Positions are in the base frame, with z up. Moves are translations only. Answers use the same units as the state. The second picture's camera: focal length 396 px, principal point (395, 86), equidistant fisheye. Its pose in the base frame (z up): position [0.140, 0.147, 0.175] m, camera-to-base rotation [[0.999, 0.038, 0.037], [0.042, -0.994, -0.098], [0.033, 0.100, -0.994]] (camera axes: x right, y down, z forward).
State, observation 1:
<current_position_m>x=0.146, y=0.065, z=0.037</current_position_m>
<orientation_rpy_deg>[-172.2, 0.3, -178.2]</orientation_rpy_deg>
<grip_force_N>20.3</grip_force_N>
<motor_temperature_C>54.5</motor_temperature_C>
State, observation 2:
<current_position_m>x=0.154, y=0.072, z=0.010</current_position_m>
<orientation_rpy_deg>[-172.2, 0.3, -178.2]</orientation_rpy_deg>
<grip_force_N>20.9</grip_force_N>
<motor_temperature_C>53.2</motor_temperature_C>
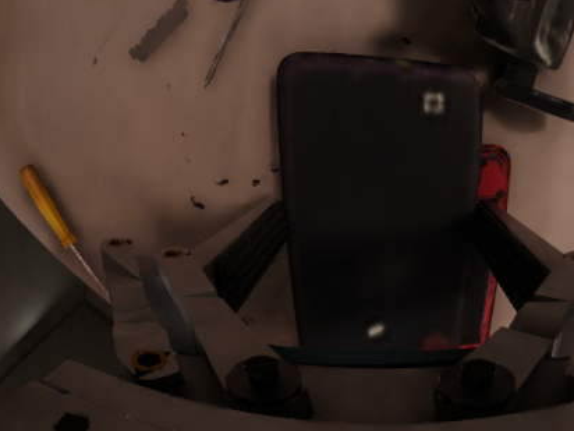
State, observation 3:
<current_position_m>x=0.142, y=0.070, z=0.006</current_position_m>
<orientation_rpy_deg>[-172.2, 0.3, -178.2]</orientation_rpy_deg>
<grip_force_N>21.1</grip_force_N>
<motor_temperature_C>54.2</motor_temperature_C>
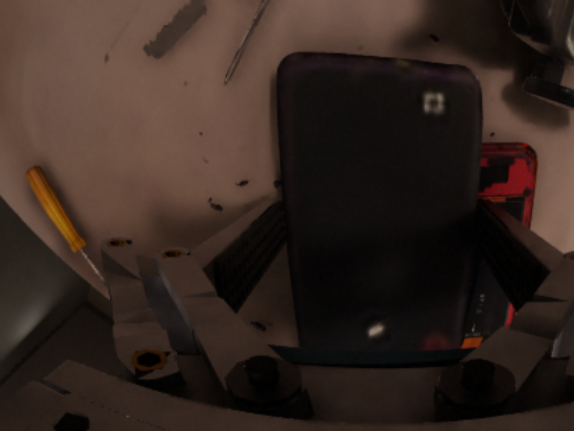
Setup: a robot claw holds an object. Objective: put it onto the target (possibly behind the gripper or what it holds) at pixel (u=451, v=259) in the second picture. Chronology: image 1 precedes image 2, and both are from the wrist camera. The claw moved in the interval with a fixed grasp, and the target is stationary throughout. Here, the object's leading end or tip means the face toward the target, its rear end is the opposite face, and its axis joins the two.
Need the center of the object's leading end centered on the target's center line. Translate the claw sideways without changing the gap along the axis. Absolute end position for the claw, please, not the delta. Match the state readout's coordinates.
x=0.177, y=0.059, z=0.006
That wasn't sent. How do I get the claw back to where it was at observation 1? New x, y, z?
x=0.146, y=0.065, z=0.037
